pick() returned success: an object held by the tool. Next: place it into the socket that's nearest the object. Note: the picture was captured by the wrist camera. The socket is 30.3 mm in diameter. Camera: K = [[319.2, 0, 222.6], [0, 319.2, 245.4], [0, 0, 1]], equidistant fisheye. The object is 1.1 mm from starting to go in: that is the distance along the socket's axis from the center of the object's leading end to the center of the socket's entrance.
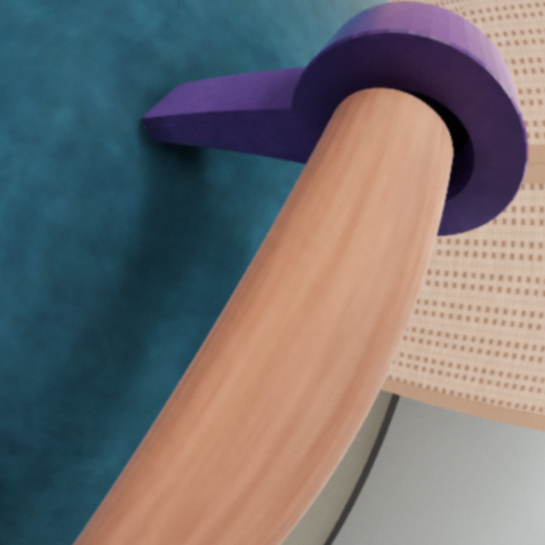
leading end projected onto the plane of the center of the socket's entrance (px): [394, 131]
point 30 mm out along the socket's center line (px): [363, 274]
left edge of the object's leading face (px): [337, 116]
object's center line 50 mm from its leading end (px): [280, 387]
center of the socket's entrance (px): [404, 154]
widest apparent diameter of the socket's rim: 143 px
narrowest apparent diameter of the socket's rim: 110 px
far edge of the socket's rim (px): [388, 199]

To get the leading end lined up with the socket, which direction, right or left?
right

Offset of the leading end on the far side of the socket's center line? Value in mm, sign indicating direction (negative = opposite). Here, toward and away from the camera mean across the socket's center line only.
-5

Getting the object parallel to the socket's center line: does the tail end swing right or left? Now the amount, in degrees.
right, 0.7°
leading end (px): [393, 134]

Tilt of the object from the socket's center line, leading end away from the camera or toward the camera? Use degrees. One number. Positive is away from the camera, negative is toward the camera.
-6.4

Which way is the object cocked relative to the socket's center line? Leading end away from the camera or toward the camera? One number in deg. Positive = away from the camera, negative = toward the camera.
-6.4
